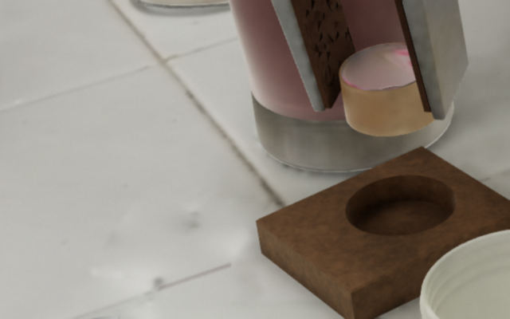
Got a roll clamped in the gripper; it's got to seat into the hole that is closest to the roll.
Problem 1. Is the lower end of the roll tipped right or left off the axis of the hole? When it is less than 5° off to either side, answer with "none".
none

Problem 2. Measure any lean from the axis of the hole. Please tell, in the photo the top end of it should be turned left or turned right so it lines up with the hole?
right

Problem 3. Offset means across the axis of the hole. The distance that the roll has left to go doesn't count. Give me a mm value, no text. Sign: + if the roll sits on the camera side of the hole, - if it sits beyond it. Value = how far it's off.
-3.9

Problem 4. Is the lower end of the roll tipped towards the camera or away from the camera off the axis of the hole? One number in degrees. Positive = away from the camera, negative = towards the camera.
3

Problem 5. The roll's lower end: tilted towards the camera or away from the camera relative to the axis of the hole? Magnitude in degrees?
away, 3°

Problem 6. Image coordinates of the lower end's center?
(395, 109)

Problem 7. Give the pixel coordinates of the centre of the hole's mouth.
(401, 204)

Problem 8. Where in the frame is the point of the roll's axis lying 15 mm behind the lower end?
(388, 69)

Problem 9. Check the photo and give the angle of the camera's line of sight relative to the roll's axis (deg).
58°

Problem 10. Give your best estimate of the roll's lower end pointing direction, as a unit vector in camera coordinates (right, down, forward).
[0.18, 0.83, 0.53]

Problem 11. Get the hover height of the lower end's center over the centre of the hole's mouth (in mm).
33.4 mm

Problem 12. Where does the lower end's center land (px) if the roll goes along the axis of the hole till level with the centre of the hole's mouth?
(406, 197)

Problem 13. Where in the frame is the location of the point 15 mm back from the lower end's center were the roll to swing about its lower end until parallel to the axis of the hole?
(389, 68)
